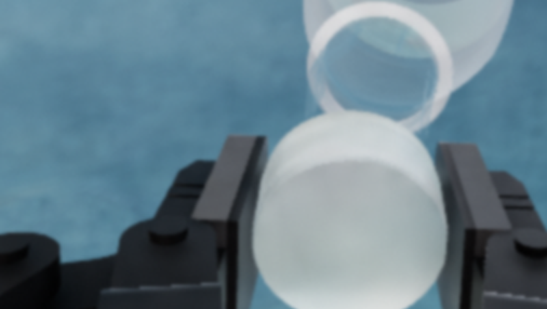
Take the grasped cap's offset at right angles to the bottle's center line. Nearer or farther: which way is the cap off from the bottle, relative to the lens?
Farther

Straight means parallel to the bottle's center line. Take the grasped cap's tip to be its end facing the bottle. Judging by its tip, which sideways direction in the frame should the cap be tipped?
Right

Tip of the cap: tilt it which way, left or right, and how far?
10° to the right

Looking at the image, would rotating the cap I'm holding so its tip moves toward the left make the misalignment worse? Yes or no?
Yes
